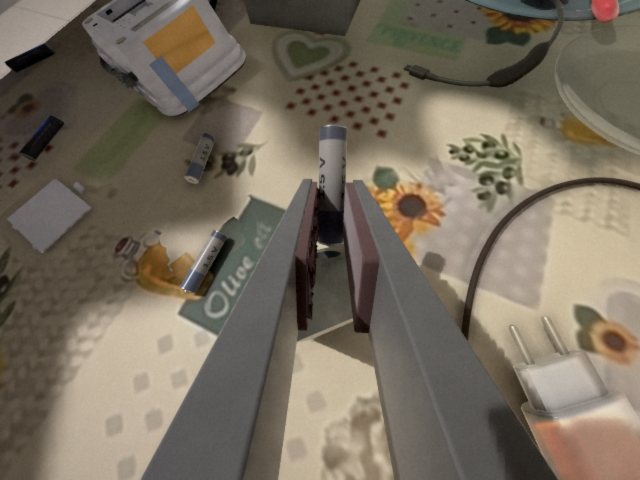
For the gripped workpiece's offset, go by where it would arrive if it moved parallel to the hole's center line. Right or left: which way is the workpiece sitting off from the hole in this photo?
right
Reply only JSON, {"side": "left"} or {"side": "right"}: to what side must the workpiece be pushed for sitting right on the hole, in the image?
{"side": "left"}
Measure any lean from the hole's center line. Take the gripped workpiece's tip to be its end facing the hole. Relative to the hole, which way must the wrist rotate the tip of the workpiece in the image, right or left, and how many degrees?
Right, 5 degrees
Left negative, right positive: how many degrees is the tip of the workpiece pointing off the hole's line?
-5°
